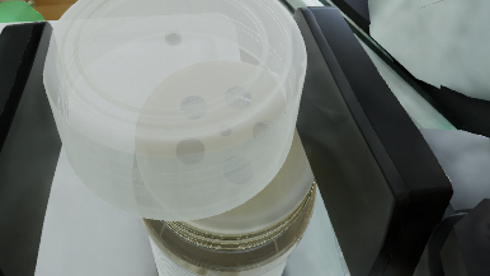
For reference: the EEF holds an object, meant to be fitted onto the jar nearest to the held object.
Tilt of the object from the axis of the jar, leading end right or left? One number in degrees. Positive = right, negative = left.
0

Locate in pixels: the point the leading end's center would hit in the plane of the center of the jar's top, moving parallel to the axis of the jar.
[179, 140]

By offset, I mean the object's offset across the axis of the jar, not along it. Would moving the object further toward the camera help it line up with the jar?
No

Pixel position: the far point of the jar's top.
[221, 57]

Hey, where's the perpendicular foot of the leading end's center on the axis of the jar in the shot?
[227, 95]

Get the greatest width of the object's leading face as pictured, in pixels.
232

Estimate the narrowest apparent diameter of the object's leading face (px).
188

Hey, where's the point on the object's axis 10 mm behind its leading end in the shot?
[175, 70]

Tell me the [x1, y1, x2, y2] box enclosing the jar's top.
[134, 58, 320, 225]

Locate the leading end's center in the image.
[176, 106]

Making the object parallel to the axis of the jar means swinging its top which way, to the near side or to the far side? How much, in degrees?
6 deg to the near side

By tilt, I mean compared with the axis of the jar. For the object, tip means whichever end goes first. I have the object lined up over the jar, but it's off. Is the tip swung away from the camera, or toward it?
Toward the camera.

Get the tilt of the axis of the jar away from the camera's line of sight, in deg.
30

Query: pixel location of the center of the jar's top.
[225, 129]

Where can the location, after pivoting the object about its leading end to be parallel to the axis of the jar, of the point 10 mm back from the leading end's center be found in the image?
[174, 75]

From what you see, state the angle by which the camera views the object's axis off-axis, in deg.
39
